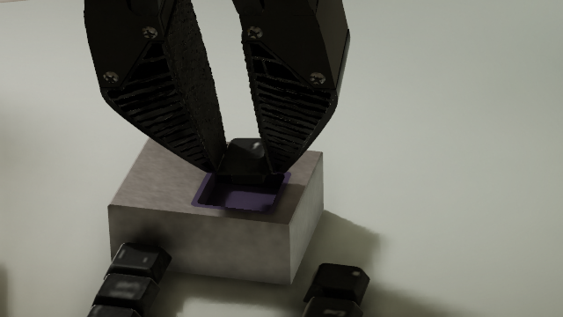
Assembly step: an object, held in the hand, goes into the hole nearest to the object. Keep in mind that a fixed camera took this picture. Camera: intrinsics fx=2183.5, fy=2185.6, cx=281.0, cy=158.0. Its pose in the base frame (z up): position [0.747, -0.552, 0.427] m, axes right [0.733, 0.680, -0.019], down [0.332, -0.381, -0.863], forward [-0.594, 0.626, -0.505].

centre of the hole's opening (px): (241, 188)
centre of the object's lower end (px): (250, 176)
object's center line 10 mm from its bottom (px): (247, 148)
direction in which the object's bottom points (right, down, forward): [0.11, 0.88, 0.47]
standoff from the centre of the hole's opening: 3.4 mm
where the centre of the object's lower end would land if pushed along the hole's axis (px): (251, 185)
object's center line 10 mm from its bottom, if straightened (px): (250, 149)
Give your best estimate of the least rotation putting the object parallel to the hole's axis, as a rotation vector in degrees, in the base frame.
[-2, 5, 0]
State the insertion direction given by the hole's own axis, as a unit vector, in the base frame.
[0.00, 0.00, -1.00]
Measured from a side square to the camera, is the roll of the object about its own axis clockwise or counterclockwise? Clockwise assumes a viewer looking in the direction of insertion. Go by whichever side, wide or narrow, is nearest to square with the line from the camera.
clockwise
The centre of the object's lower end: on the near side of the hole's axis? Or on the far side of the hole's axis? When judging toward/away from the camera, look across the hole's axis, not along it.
far side
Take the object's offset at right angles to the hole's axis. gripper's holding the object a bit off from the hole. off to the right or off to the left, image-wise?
to the right
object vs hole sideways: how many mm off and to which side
3.1 mm, right
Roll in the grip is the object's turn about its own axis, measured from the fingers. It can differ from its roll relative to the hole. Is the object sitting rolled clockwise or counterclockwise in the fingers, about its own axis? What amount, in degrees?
0 degrees
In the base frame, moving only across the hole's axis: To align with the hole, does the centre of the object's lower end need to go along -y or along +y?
-y
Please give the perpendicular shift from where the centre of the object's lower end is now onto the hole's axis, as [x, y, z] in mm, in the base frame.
[-0.7, -3.6, 0.0]
